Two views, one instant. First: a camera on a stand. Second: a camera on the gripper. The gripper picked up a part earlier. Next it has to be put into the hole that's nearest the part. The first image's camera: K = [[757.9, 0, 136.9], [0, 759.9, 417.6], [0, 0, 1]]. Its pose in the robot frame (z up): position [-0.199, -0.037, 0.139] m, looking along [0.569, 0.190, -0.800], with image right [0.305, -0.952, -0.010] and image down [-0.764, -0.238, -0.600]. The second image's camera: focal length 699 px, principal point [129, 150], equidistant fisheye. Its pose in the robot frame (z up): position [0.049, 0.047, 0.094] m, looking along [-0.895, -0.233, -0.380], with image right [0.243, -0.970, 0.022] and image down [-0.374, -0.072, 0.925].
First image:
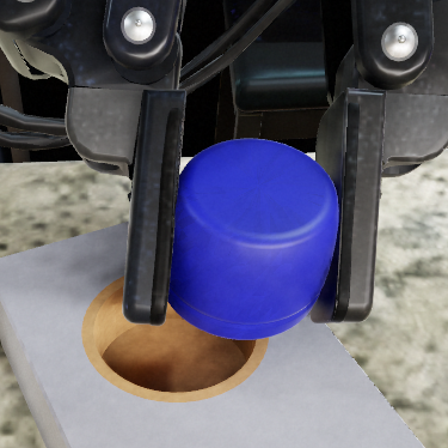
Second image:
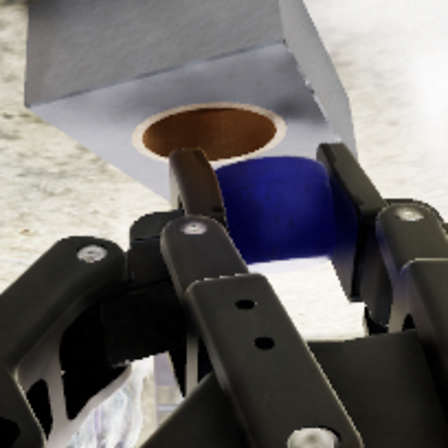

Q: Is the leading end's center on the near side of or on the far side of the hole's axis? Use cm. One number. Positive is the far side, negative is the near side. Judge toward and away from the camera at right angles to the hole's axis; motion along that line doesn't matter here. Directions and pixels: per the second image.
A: -0.10
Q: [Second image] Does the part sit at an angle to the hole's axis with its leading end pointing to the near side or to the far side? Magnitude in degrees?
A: Near side, 6 deg
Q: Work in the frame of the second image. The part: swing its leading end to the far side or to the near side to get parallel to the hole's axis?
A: Far side
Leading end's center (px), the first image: [237, 281]
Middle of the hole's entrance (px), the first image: [175, 328]
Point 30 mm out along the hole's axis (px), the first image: [180, 205]
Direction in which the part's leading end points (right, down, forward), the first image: [-0.02, 0.52, 0.86]
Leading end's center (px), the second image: [262, 171]
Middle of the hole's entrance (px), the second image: [209, 136]
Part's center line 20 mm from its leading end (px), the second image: [271, 256]
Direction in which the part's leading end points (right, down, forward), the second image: [-0.06, -0.96, 0.29]
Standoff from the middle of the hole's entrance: 1.04 cm
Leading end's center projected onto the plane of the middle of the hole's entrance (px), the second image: [258, 130]
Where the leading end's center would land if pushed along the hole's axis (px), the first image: [232, 320]
